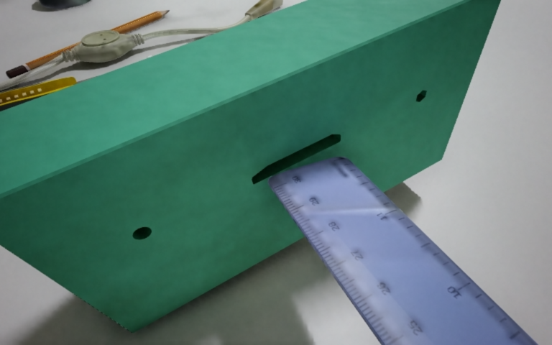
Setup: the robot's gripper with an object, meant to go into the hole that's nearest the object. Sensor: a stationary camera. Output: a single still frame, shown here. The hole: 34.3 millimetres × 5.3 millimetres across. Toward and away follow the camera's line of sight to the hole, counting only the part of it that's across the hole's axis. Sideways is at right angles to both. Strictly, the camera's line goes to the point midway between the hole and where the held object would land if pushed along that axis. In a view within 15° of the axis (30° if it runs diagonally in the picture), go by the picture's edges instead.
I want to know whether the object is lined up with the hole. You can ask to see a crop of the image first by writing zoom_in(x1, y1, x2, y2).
zoom_in(180, 95, 430, 345)
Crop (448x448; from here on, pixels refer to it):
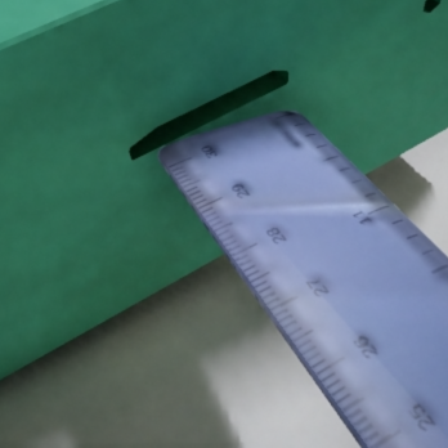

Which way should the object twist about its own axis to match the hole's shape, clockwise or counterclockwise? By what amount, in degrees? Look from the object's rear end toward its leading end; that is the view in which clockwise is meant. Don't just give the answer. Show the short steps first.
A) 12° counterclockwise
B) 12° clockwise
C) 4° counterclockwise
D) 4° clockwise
Across its leading end, its midline runs from (154, 149) to (289, 106)
Matched to the hole, that would run from (155, 160) to (291, 94)
So it's rolled about 12° clockwise
=> A

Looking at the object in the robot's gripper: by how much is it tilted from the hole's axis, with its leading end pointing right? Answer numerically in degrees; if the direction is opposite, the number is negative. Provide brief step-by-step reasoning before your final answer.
Leading end at (225, 126)
50 mm back along its center line: (421, 353)
If it were straight, that would be at (424, 353)
The difference has a component of 2.1 px left
At about 7.52 px/mm, that's 2.1 / 7.52 = 0.3 mm
Its rear end leans asin(0.3 / 50) = 0° that way
=> 0

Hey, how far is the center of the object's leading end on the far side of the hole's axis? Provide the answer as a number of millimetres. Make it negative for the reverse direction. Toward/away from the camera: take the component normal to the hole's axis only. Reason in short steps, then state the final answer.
Leading end at (225, 126), hole at (211, 110)
Gap along the axis ≈ 2.2 mm
Pushed straight in, it lands at (219, 119)
Its miss has a component of 11.5 px away from the camera
Scale that way ≈ 3.27 px/mm
Offset = 11.5 / 3.27 = 3.5 mm
=> 3.5
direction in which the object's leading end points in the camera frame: [-0.47, -0.62, 0.64]
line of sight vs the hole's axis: 52°
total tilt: 1°
